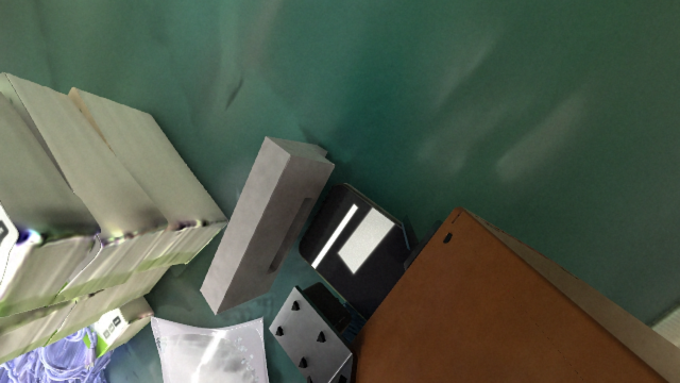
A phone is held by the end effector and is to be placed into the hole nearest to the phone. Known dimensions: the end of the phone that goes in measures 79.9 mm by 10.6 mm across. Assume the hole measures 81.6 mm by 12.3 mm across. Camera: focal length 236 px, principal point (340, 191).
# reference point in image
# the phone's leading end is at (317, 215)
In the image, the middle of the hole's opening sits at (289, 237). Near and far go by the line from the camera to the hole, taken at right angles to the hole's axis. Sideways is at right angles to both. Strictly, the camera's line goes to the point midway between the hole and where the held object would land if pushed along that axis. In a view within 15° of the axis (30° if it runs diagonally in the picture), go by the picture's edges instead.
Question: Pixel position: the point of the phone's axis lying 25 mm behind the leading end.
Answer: (337, 232)
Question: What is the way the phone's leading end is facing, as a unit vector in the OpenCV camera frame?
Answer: [-0.73, -0.56, 0.40]
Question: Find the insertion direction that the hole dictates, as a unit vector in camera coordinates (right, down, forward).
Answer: [-0.71, -0.53, 0.45]
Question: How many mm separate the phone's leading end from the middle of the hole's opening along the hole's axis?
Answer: 3 mm
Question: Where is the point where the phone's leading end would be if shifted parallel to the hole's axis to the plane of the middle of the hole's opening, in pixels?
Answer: (315, 213)
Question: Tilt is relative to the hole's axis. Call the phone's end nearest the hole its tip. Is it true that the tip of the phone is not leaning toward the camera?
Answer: No
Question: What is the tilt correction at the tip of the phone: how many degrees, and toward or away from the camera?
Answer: 4° away from the camera
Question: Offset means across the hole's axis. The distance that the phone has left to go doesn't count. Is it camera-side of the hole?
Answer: No.
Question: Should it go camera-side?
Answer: Yes.
